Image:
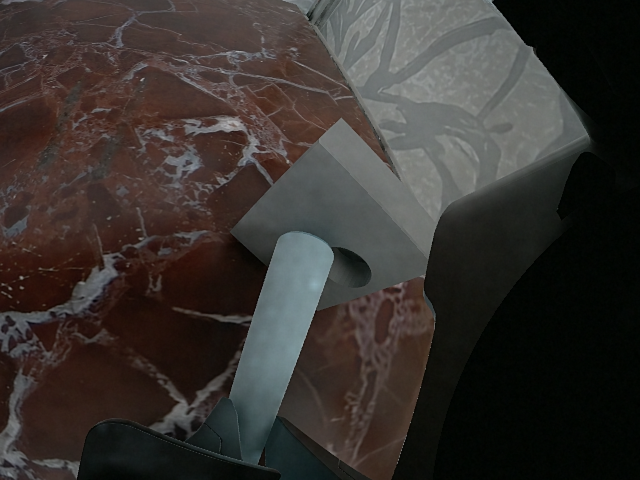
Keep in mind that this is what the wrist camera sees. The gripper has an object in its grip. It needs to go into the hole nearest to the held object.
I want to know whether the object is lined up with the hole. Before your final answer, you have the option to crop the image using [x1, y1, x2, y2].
[60, 100, 400, 440]
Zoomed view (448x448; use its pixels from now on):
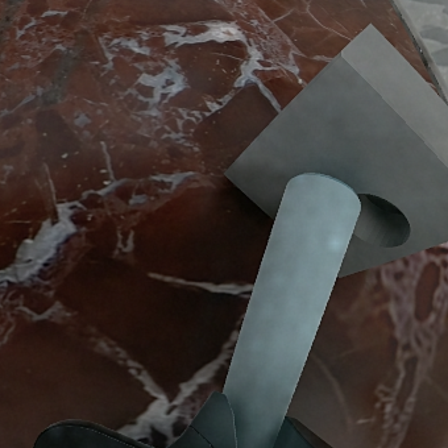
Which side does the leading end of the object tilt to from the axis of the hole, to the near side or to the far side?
near side
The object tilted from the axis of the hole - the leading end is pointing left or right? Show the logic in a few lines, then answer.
Leading end at (325, 191)
50 mm back along its center line: (281, 322)
If it were straight, that would be at (251, 302)
The difference has a component of 34.7 px right
At about 3.31 px/mm, that's 34.7 / 3.31 = 10.5 mm
Its tail end leans asin(10.5 / 50) = 12° that way, so its leading end points left
Answer: left
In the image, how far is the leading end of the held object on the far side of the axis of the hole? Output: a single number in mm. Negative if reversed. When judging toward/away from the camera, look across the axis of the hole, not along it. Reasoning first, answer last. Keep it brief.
Leading end at (325, 191), hole at (374, 222)
Gap along the axis ≈ 4.3 mm
Pushed straight in, it lands at (330, 183)
Its miss has a component of 10.7 px to the near side
Scale that way ≈ 1.67 px/mm
Offset = 10.7 / 1.67 = 6.4 mm
Answer: -6.4
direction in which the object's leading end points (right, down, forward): [0.26, -0.80, 0.54]
